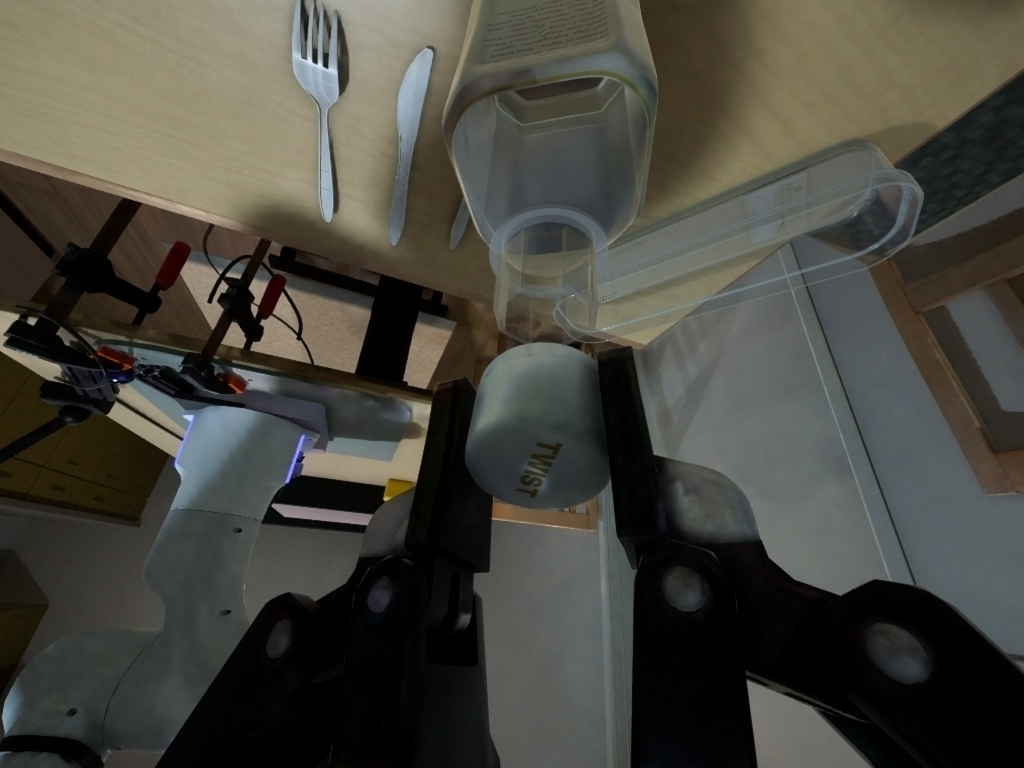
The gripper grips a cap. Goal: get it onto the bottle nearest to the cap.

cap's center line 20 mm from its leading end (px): (536, 464)
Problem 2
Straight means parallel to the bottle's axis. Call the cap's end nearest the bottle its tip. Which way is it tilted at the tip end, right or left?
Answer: right
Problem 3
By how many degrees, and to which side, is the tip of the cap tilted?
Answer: 3° to the right
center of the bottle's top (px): (545, 319)
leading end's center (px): (543, 397)
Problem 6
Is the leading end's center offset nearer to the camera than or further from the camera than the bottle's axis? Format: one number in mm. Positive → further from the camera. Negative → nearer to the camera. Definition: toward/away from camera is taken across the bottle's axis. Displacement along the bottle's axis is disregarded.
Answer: 5.8
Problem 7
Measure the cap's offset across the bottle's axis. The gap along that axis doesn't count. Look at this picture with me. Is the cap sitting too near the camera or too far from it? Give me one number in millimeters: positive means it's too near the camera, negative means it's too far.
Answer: -5.8 mm
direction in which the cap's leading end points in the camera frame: [0.13, -0.64, 0.75]
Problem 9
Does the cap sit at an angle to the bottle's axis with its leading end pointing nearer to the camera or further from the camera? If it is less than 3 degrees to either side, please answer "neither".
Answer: further
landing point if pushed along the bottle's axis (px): (545, 332)
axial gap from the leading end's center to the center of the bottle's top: 18.7 mm
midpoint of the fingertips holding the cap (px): (539, 389)
